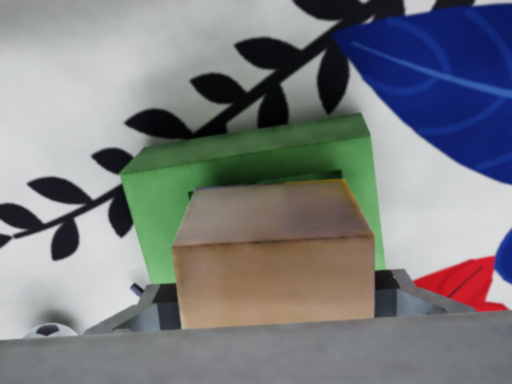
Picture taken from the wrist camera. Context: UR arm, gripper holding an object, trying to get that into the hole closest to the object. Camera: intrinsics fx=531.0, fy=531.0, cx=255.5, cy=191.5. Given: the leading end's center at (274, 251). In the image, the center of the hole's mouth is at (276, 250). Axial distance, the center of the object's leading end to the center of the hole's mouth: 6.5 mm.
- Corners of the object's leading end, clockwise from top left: (194, 187), (345, 178), (347, 311), (209, 318)
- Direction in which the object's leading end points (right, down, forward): [0.01, -0.31, 0.95]
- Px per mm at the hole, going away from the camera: 2.1
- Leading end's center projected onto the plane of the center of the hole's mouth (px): (274, 244)

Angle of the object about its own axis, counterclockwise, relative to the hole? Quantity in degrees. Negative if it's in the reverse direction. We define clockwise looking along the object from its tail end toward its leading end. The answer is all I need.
-7

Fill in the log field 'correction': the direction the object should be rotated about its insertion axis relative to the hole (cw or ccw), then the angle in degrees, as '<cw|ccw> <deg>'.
ccw 7

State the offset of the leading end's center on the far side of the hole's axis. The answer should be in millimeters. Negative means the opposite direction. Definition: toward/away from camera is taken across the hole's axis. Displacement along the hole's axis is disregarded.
-2.6

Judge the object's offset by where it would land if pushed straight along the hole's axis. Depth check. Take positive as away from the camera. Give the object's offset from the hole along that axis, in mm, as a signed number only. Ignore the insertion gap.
-2.6

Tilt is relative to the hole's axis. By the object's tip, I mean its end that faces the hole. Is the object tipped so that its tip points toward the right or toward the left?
Its tip points toward the left.

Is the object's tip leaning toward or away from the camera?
It's leaning away from the camera.
